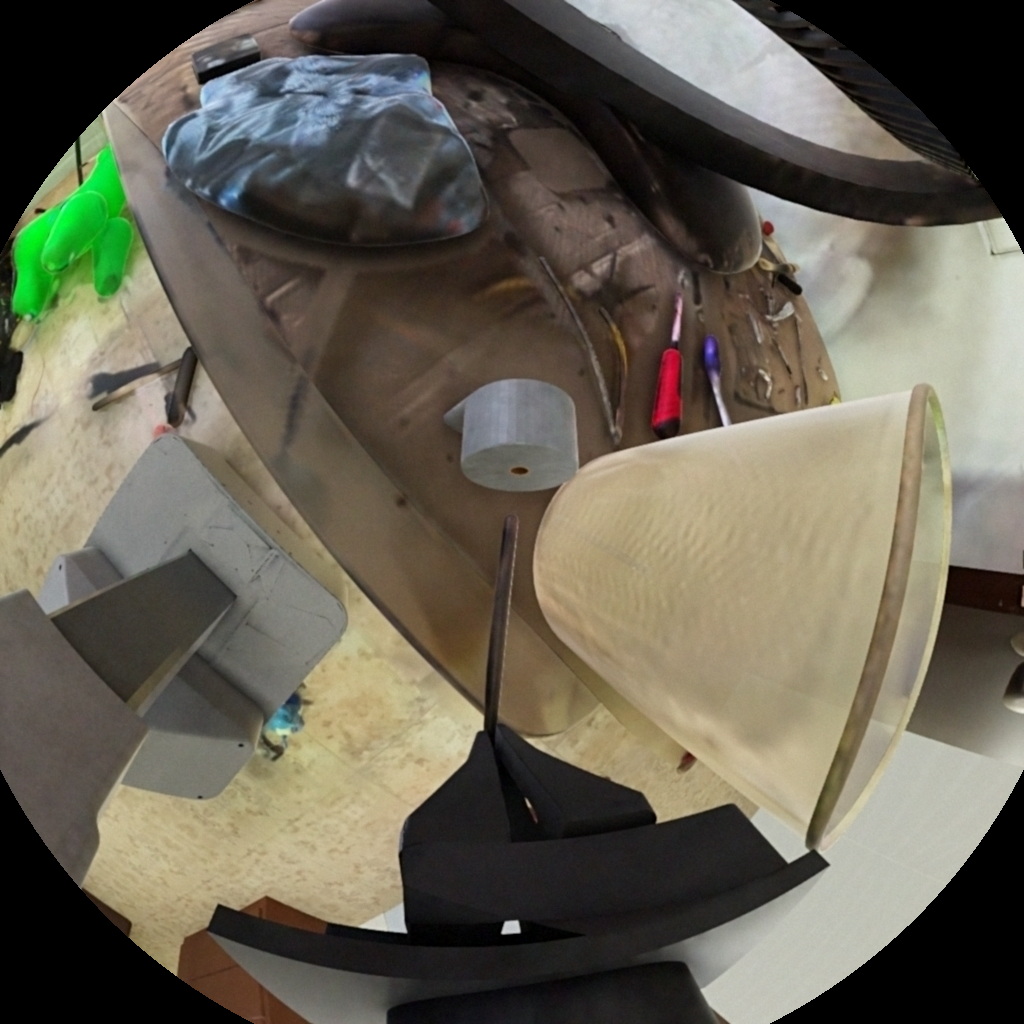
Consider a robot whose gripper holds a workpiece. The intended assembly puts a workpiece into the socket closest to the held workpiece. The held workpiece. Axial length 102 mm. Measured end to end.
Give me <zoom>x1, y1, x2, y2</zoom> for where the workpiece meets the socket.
<zoom>440, 440, 600, 600</zoom>
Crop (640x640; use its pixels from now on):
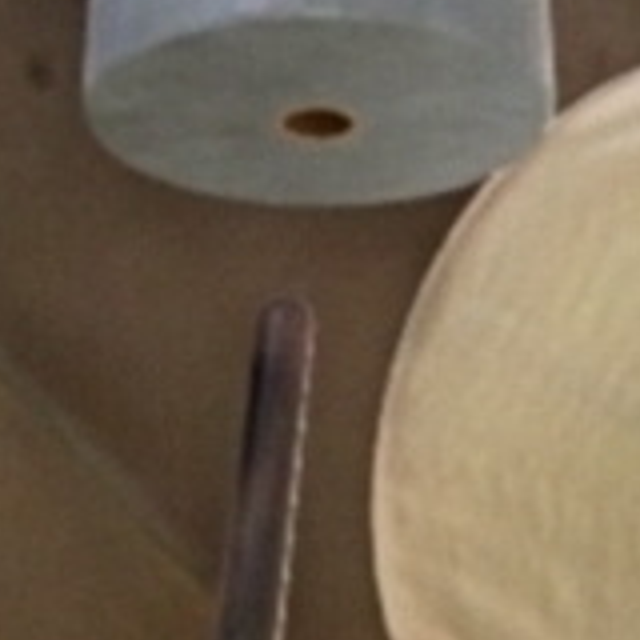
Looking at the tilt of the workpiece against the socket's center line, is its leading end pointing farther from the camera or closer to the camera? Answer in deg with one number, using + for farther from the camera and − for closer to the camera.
-14
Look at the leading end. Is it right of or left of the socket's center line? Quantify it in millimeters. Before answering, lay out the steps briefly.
Leading end at (286,294), socket at (318,123)
Gap along the axis ≈ 15.2 mm
Pushed straight in, it lands at (289,130)
Its miss has a component of 29.0 px left
Scale that way ≈ 11.36 px/mm
Offset = 29.0 / 11.36 = 2.6 mm
Answer: 2.6 mm left
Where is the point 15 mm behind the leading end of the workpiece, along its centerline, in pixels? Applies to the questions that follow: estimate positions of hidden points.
(270,469)
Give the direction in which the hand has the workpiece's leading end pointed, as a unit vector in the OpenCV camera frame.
[0.09, -0.99, 0.06]
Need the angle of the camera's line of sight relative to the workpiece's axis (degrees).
87
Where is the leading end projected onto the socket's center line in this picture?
(316,288)
